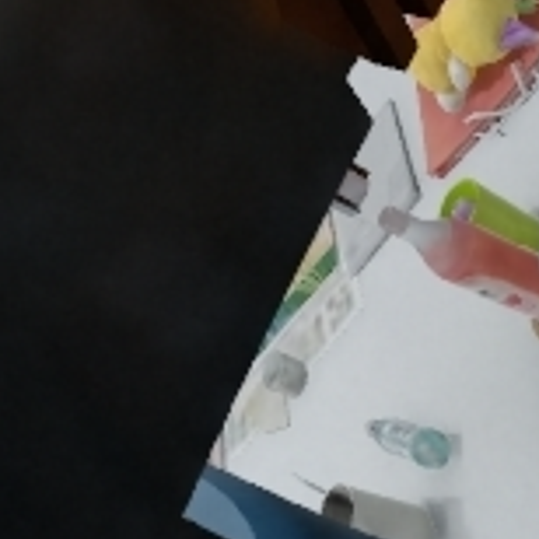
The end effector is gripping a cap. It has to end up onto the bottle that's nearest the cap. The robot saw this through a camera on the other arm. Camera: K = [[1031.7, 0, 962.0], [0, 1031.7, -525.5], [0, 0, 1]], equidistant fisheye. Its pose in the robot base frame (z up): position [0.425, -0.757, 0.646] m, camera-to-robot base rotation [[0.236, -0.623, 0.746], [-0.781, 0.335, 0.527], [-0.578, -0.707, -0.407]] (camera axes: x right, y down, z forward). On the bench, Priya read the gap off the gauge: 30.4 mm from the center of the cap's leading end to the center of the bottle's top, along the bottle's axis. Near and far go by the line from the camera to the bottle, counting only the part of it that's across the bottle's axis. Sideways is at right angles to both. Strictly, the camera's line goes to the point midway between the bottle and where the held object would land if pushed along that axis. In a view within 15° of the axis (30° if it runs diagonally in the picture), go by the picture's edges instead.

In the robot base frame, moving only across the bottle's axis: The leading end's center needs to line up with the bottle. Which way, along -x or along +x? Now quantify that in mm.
Unclear from this view: somewhere between 11.0 mm -x and 3.0 mm +x. A closer look or another angle would help.
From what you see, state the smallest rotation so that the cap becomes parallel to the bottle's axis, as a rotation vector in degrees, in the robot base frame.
[-2, -3, 0]
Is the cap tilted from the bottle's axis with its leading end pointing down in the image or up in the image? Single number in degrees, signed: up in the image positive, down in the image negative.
-3
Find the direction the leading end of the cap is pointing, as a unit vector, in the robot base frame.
[-0.05, 0.04, -1.00]
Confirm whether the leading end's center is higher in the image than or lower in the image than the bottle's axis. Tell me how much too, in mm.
Can't tell exactly from this view: somewhere between 12.0 mm higher and 2.0 mm lower. I'd look again from closer, or from another side.
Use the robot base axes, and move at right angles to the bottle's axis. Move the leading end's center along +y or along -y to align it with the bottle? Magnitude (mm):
Can't tell exactly from this view: somewhere between 16.0 mm -y and 13.0 mm +y. A closer look or another angle would help.
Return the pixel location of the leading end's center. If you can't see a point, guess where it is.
(358, 193)
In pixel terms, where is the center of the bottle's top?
(384, 215)
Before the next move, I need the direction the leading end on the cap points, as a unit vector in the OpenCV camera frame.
[0.54, 0.75, 0.39]
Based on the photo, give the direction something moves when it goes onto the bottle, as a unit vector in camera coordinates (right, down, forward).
[0.58, 0.71, 0.41]
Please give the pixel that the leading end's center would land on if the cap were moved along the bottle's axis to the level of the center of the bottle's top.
(388, 209)
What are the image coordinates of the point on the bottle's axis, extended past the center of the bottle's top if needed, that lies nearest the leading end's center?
(354, 200)
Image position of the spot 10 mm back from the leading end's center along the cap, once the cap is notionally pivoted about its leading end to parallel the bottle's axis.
(348, 188)
